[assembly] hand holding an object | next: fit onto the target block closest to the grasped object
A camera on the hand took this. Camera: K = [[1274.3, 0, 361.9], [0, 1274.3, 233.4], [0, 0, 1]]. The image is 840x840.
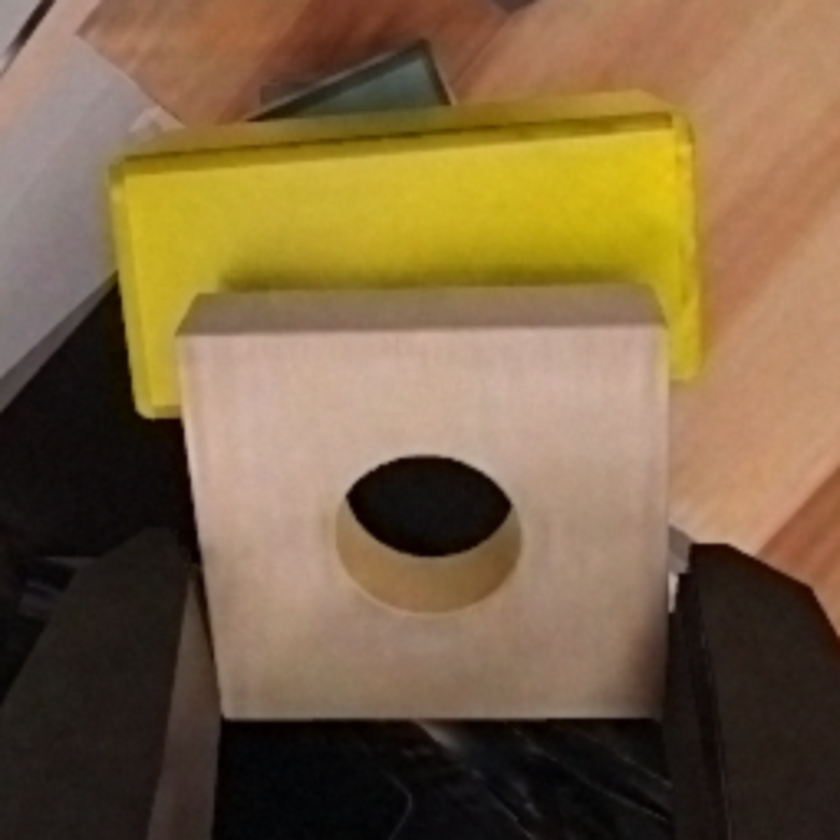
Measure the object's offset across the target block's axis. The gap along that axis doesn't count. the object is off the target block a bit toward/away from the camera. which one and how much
away, 19.6 mm

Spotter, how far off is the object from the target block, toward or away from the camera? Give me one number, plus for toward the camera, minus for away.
-19.6 mm

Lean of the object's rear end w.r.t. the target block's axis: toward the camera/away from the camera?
Away

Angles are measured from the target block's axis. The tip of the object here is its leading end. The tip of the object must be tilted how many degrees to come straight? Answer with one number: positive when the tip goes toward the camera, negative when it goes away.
-9°

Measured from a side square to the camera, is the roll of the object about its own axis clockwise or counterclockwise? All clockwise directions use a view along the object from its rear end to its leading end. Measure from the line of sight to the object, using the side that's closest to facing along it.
Counterclockwise

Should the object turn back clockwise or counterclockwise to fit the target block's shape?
counterclockwise

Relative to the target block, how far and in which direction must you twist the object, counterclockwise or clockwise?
Twist it 2° counterclockwise.

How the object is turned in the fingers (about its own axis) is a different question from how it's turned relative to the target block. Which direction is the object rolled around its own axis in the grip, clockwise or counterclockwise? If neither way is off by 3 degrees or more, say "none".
none

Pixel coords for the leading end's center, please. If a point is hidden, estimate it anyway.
x=432, y=478

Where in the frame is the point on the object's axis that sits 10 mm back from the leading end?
x=429, y=533

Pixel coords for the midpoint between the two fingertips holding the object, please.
x=436, y=610

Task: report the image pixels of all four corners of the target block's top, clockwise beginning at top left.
x=100, y=160, x=693, y=108, x=706, y=383, x=135, y=423

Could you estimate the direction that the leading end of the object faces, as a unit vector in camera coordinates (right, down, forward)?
[0.07, -0.34, 0.94]

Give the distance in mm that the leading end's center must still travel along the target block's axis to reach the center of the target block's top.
Unclear from nearly end-on: about 0 to 14 mm. A look from the side would help.

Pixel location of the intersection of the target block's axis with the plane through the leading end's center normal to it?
x=402, y=284

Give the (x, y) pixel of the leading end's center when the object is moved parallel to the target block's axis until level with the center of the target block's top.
x=432, y=457

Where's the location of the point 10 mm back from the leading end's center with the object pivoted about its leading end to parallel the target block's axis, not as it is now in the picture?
x=431, y=518
